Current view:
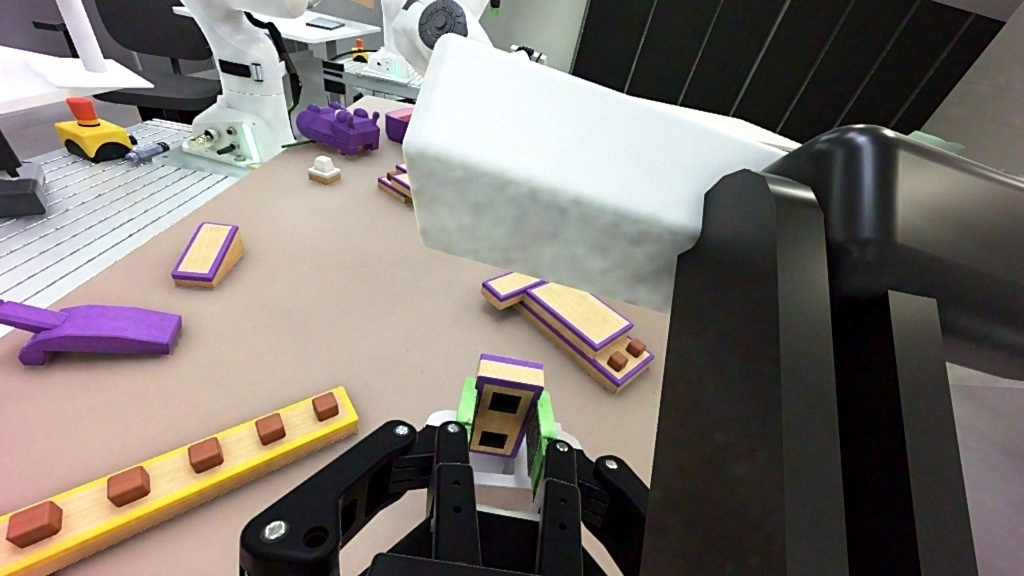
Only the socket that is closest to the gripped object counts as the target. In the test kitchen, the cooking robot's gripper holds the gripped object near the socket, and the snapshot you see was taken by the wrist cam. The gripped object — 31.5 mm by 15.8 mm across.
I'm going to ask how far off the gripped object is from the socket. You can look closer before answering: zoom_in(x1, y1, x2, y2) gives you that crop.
zoom_in(380, 330, 570, 520)
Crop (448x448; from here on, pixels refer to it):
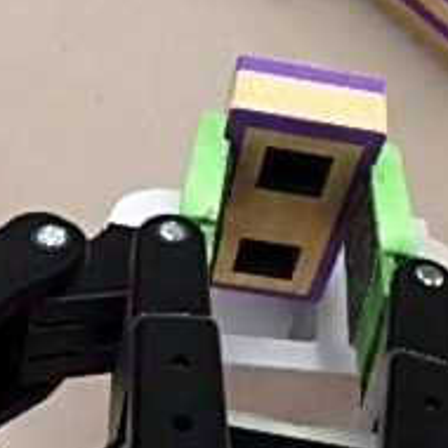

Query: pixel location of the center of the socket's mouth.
[246, 297]

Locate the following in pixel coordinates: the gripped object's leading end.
[257, 266]

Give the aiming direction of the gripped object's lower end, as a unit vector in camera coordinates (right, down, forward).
[-0.21, 0.79, 0.58]

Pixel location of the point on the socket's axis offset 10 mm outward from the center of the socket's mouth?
[252, 274]

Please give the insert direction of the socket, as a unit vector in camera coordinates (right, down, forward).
[-0.20, 0.79, 0.59]

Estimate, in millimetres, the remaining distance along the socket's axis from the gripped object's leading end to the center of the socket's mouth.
2.7 mm

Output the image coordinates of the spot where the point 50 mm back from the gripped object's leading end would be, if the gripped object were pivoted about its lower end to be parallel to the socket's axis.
[296, 136]

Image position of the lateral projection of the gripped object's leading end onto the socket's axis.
[248, 291]

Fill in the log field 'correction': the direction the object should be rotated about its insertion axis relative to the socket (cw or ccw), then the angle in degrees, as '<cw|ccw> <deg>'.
ccw 3

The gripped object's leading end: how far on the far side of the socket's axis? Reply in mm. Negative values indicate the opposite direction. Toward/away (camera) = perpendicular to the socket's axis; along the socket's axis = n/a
7.0

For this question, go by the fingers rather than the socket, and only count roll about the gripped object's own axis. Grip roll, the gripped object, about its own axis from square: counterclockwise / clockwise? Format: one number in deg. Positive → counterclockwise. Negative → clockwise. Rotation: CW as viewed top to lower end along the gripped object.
1

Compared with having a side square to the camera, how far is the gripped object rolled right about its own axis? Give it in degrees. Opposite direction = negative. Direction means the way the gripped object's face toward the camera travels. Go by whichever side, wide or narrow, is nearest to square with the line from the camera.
11

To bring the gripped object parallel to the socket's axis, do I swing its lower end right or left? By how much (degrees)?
0°
